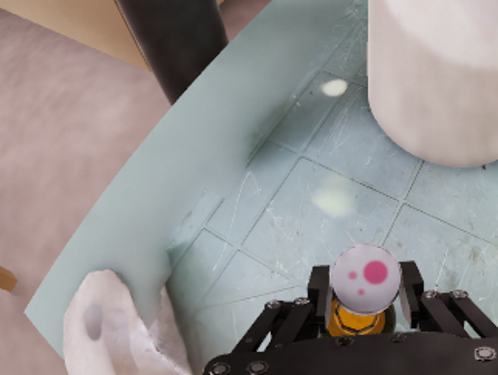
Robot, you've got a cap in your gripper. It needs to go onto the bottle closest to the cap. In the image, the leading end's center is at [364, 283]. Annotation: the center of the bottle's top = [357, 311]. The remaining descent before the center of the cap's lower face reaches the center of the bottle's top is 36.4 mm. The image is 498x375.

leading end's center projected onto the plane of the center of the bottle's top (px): [361, 297]
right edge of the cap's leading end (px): [398, 281]

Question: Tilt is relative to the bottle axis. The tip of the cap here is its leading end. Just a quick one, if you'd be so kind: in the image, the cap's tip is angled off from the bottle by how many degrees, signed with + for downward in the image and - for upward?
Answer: -6°

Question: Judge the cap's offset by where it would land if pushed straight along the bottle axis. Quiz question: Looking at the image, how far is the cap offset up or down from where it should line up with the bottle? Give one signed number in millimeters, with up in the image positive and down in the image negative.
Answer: +7 mm

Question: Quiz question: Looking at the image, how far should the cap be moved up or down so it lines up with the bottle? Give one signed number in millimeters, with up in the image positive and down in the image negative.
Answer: -7 mm
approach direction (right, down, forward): [0.05, 0.55, 0.83]
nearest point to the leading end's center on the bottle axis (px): [360, 300]

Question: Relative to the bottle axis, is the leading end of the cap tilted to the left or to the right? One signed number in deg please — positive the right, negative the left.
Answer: 1
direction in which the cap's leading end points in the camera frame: [0.07, 0.47, 0.88]
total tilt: 6 degrees
